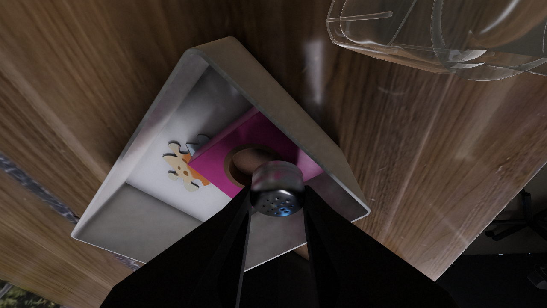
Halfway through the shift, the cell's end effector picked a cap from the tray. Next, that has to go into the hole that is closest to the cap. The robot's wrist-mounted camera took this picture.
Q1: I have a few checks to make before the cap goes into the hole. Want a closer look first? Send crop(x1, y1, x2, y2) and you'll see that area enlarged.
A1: crop(210, 90, 400, 280)
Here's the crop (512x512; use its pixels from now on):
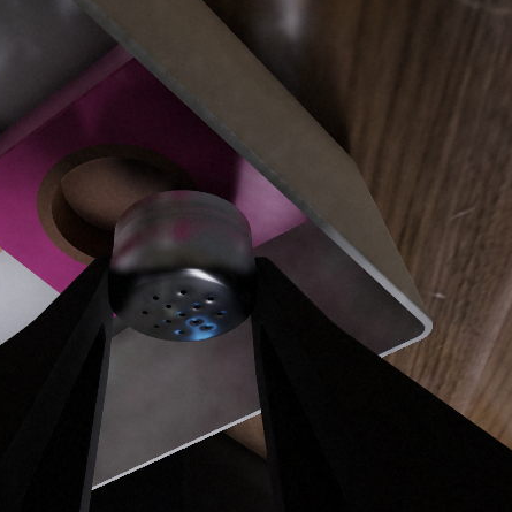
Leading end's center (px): (182, 237)
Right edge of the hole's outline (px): (189, 219)
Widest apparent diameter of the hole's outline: 139 px
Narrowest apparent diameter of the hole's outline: 105 px
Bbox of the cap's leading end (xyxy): [115, 189, 251, 277]
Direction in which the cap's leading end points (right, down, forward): [0.02, -0.68, 0.73]
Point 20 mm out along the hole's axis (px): (112, 269)
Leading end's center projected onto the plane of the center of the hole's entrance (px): (182, 207)

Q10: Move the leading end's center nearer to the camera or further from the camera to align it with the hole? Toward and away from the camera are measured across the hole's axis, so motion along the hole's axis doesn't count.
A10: Further

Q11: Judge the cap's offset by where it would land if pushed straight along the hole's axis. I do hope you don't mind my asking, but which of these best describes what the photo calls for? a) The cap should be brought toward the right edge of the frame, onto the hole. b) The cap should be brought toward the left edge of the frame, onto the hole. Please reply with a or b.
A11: b

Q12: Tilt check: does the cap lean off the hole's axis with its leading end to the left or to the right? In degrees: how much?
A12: 1° left

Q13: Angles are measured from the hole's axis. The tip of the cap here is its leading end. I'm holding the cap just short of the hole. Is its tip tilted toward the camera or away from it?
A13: Toward the camera.

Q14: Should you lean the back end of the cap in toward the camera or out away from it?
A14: toward
